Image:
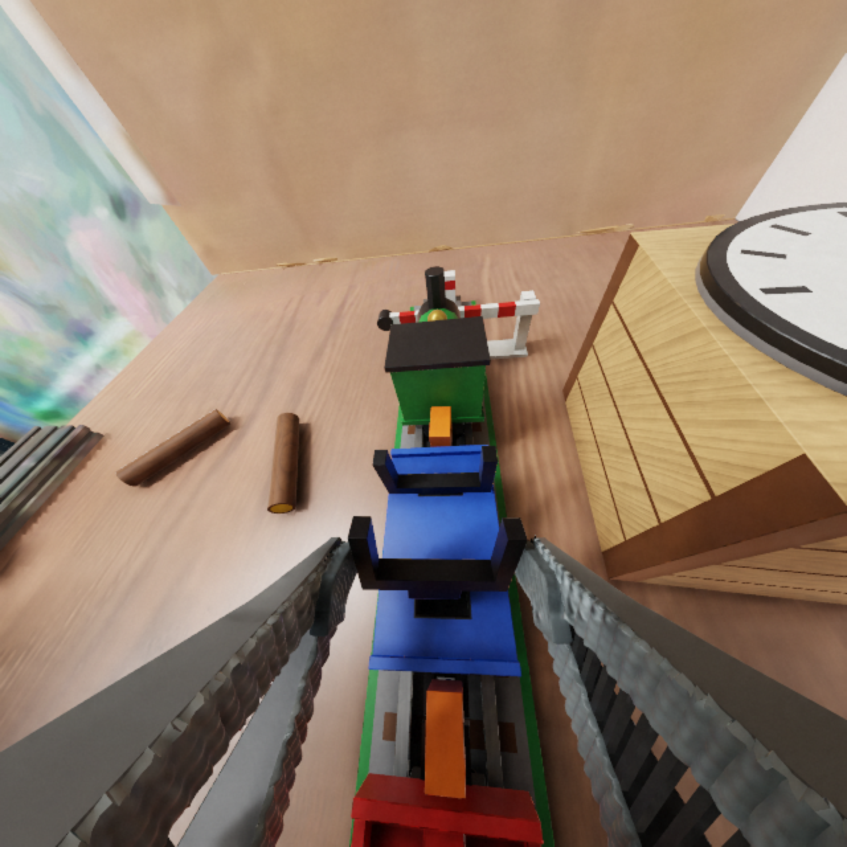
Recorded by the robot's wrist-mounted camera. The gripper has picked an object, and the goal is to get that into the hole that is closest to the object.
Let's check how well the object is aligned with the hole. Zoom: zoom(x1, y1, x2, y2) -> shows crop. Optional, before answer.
zoom(360, 500, 540, 680)
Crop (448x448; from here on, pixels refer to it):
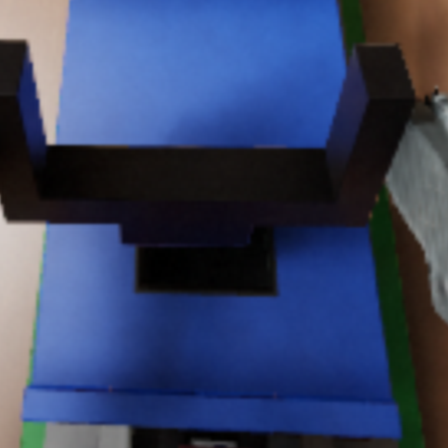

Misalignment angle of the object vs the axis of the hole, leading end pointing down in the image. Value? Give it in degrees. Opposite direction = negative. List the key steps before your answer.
Leading end at (183, 224)
30 mm back along its center line: (188, 124)
If it were straight, that would be at (162, 203)
The difference has a component of 81.1 px up in the image
At about 8.56 px/mm, that's 81.1 / 8.56 = 9.5 mm
Its tail end leans asin(9.5 / 30) = 18° that way, so its leading end points down in the image
So: 18

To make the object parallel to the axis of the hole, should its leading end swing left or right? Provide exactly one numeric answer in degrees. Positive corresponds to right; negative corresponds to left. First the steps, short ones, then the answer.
Leading end at (183, 224)
30 mm back along its center line: (188, 124)
If it were straight, that would be at (162, 203)
The difference has a component of 26.1 px right
At about 7.62 px/mm, that's 26.1 / 7.62 = 3.4 mm
Its tail end leans asin(3.4 / 30) = 7° that way, so its leading end points left
So: 7

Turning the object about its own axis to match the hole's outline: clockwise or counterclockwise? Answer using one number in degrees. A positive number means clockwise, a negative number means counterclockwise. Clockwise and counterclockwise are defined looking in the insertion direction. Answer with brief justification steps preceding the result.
Across its leading end, its midline runs from (123, 223) to (243, 224)
Matched to the hole, that would run from (124, 221) to (243, 226)
So it's rolled about 2° counterclockwise
So: 2

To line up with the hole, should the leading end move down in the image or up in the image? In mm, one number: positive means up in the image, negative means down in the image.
-3.3

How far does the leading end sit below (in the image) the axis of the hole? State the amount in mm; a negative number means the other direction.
-3.3

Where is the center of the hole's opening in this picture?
(204, 251)

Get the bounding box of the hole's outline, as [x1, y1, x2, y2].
[140, 217, 271, 288]

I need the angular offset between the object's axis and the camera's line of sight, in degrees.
23°

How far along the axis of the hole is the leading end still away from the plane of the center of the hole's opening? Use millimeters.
Unclear from nearly end-on: roughly 7 to 22 mm. A look from the side would help.

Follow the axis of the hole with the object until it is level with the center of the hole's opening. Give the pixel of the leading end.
(188, 229)

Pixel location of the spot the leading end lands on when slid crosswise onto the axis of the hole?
(200, 248)
